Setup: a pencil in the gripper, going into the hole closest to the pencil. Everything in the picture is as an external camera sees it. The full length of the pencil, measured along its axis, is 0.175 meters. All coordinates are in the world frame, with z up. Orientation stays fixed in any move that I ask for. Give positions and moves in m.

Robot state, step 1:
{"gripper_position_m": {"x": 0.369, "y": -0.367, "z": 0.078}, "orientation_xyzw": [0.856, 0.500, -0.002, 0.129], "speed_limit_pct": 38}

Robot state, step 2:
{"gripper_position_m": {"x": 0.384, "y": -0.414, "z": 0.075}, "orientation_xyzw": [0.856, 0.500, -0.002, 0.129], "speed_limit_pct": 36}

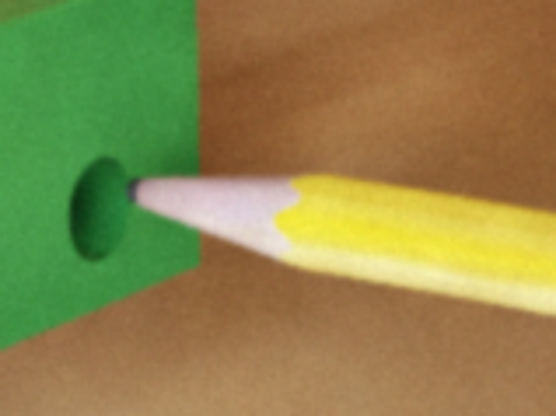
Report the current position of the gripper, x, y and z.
{"x": 0.384, "y": -0.414, "z": 0.075}
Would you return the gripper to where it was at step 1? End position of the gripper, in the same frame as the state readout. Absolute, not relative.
{"x": 0.369, "y": -0.367, "z": 0.078}
